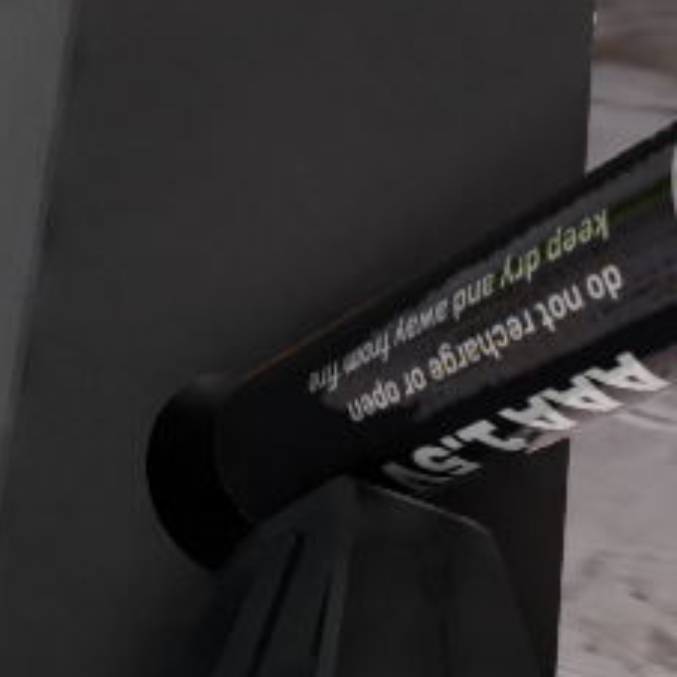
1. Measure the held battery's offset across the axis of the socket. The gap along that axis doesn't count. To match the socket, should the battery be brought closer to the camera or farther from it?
Closer
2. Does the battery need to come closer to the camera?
Yes.
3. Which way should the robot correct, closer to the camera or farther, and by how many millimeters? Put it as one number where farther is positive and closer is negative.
-1.6 mm
